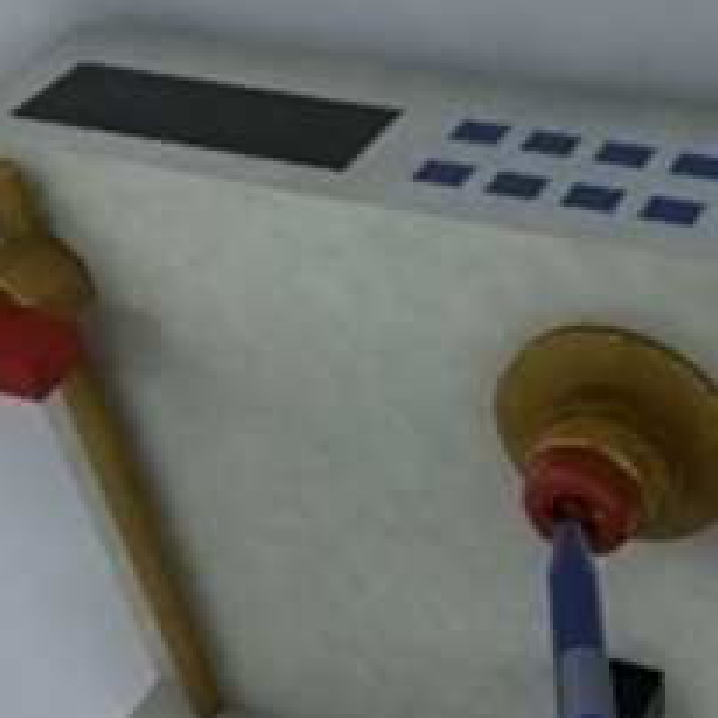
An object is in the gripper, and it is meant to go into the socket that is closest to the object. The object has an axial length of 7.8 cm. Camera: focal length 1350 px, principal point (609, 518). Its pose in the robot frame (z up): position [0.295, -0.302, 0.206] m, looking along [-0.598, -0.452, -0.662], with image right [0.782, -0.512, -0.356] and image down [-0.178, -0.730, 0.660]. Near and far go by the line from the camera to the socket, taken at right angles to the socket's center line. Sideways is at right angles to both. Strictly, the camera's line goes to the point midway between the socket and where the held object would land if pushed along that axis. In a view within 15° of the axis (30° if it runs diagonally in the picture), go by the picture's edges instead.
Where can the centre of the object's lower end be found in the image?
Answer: (568, 527)
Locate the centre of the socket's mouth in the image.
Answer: (571, 519)
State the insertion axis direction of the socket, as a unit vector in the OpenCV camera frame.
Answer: [0.36, -0.66, 0.66]
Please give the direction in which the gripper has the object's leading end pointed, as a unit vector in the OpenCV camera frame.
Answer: [-0.09, -0.67, 0.73]
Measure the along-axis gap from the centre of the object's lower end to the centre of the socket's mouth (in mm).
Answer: 2.0 mm
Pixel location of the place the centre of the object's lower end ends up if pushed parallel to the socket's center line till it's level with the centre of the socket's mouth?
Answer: (573, 518)
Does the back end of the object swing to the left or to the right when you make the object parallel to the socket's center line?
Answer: Left
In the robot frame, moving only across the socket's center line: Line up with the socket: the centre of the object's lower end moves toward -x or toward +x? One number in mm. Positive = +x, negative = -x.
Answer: -0.4
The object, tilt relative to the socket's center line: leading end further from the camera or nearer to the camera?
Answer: Further
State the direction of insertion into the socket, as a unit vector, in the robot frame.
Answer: [0.00, 0.00, -1.00]
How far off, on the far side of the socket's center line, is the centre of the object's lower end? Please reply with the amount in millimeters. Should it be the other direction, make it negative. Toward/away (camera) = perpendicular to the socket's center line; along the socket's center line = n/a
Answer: -0.4
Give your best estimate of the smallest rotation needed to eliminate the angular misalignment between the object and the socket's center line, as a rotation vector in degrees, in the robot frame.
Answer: [-12, -23, 0]
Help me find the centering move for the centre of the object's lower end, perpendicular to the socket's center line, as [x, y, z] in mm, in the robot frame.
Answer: [-0.4, -0.1, 0.0]
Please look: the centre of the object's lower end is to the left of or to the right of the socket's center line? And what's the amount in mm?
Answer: Right, 0.1 mm
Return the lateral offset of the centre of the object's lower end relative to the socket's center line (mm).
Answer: 0.4 mm
